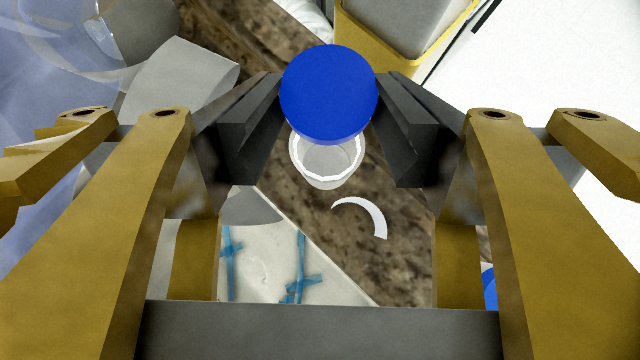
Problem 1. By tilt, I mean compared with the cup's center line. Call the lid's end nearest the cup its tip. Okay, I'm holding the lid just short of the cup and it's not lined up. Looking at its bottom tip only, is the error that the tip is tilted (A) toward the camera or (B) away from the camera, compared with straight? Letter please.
B

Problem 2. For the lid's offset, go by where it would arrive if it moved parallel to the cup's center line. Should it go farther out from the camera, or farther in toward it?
Farther in toward the camera, 16.2 mm.

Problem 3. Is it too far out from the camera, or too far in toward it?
Too far out from the camera, 16.2 mm.
